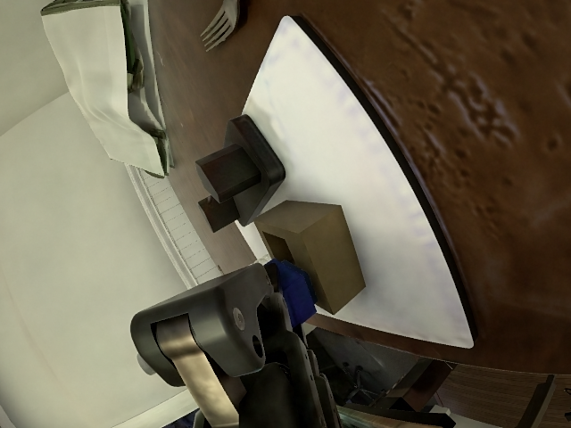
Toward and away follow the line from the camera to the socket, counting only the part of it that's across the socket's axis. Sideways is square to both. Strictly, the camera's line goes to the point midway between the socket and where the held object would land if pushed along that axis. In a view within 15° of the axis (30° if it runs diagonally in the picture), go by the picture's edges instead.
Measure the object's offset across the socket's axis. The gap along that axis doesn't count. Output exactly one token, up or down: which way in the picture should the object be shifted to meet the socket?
up
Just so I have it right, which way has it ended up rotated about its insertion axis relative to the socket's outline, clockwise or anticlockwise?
Clockwise
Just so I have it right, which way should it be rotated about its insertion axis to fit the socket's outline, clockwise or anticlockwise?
Anticlockwise
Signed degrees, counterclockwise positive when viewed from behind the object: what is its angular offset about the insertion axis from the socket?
-7
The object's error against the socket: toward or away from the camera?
Toward
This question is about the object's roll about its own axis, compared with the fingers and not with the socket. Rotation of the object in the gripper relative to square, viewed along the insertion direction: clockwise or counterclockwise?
Clockwise
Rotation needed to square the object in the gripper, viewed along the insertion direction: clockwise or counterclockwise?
Counterclockwise
